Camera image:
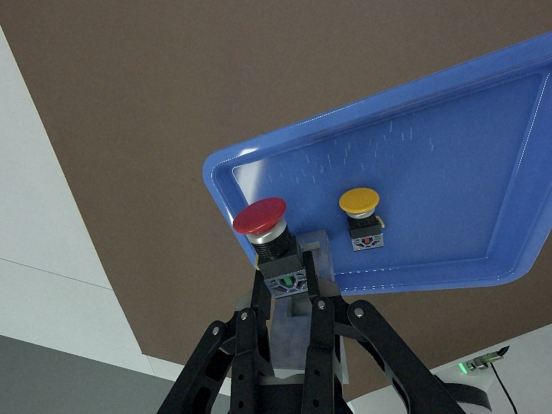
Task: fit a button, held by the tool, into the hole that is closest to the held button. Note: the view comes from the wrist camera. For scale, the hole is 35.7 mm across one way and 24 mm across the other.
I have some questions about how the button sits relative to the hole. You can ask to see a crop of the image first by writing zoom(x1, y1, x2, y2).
zoom(200, 180, 380, 360)
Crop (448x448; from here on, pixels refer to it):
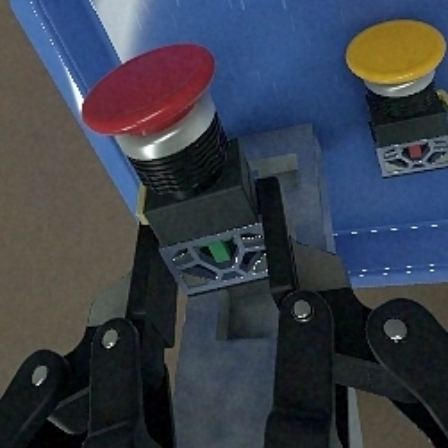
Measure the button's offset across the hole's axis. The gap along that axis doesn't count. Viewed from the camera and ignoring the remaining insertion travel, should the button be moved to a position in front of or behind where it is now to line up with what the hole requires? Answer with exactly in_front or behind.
behind
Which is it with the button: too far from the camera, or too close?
Too close to the camera, 2.8 mm.
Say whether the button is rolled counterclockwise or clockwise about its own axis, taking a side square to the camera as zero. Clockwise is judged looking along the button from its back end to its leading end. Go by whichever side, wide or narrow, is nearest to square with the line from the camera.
Clockwise
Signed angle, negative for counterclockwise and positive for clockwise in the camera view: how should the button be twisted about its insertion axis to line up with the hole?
8°
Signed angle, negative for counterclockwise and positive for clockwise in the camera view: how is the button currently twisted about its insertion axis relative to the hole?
-8°
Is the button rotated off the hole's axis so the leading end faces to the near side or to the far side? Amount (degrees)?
Near side, 3°
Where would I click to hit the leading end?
[235, 259]
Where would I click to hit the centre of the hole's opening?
[261, 306]
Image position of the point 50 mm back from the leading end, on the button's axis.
[181, 150]
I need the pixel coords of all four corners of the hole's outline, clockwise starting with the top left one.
[220, 281], [305, 272], [310, 336], [215, 340]
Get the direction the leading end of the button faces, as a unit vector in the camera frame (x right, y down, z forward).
[0.37, 0.83, 0.42]
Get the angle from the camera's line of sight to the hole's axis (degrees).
34°
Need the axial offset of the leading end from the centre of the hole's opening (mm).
33.1 mm
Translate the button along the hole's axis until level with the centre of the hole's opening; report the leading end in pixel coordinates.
[264, 312]
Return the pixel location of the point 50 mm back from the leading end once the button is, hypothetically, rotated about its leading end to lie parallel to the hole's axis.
[180, 156]
